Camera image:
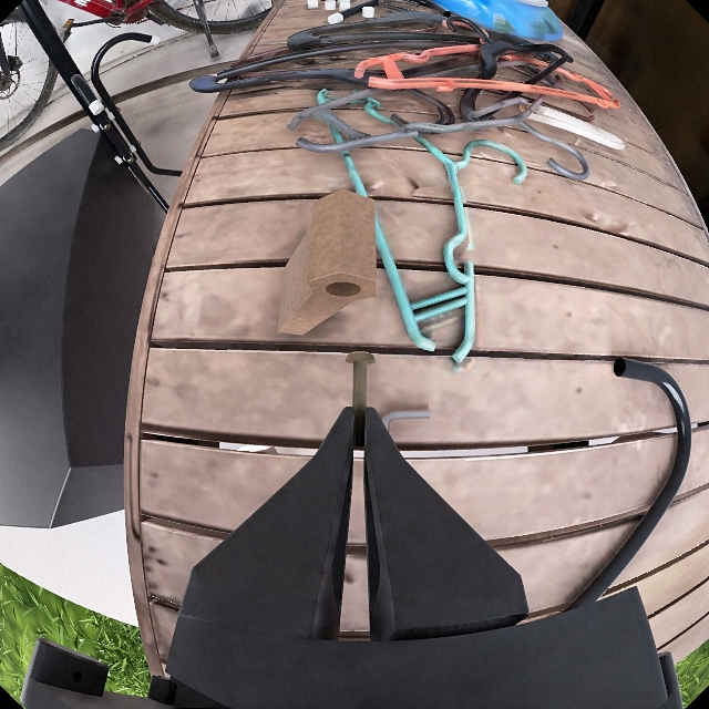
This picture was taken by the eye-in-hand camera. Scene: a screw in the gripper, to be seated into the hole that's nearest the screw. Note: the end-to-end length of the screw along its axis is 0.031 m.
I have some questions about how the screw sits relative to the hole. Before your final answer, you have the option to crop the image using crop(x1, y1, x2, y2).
crop(250, 200, 540, 490)
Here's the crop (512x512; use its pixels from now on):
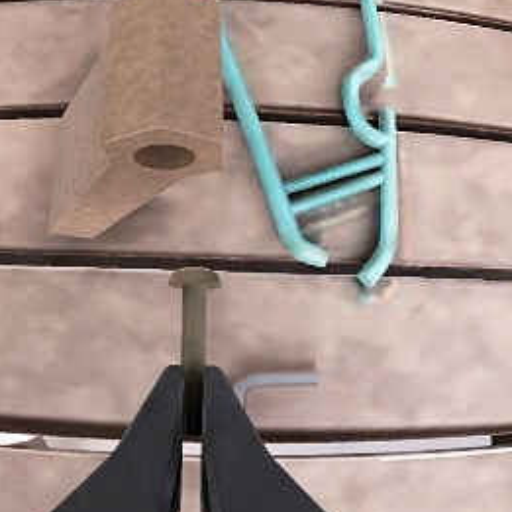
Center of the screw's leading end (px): (195, 269)
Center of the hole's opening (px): (164, 157)
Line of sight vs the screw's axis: 77.7 deg
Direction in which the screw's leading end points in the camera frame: [0.02, -0.98, 0.21]
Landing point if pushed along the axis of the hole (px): (195, 164)
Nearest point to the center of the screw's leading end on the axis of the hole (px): (161, 265)
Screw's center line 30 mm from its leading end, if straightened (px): (193, 429)
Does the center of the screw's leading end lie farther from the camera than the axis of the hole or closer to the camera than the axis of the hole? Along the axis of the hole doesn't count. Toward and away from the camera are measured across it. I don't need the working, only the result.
Farther
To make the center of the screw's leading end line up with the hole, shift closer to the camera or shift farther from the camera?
Closer
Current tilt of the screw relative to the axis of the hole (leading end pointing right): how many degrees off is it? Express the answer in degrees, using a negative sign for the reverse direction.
+0.6
